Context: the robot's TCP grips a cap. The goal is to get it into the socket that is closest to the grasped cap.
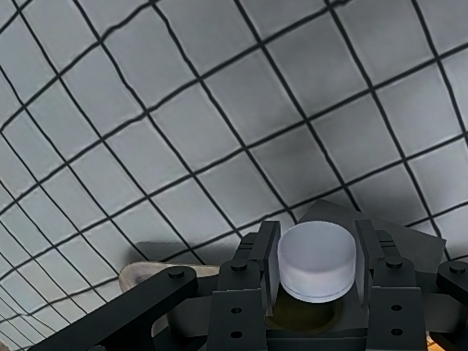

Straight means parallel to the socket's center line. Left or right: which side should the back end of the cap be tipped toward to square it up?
Right
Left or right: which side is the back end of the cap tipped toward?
Left
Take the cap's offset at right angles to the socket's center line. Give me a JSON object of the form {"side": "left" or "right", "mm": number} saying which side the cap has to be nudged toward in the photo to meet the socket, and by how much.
{"side": "left", "mm": 6}
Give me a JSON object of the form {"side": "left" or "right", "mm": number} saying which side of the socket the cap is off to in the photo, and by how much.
{"side": "right", "mm": 6}
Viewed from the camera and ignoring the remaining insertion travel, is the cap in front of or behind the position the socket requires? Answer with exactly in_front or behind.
behind
